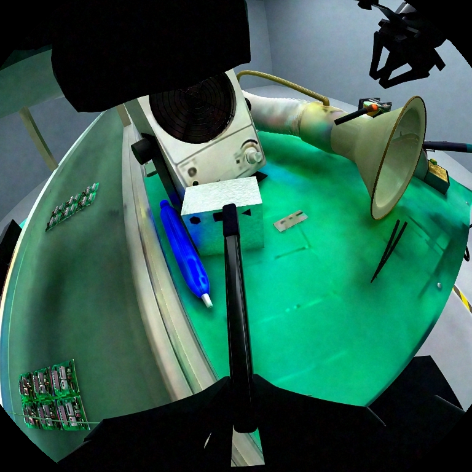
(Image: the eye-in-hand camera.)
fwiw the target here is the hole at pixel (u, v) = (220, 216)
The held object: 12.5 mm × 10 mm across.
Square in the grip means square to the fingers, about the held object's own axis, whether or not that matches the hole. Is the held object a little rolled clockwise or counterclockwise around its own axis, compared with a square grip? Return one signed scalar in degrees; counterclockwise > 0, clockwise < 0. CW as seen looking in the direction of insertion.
9
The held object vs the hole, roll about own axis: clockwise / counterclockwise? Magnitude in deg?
5° counterclockwise
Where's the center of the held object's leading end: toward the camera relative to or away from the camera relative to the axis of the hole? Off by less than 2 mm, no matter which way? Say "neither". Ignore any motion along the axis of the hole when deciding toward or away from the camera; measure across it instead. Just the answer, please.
Toward
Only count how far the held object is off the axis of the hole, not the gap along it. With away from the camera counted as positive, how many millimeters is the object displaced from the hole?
-18.7 mm
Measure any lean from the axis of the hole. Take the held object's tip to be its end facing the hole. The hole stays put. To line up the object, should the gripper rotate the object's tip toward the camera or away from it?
Rotate the tip 3° toward the camera.
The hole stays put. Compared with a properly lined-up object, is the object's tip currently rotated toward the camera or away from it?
The tip is rotated 3° away from the camera.
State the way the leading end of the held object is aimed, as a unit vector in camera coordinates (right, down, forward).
[-0.06, -0.73, 0.68]
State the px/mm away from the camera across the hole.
0.7
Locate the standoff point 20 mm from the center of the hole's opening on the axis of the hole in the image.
[221, 231]
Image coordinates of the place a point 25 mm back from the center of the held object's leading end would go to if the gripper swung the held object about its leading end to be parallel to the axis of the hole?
[231, 227]
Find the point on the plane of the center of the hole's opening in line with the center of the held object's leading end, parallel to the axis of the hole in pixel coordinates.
[229, 202]
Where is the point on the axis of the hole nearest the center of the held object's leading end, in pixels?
[220, 221]
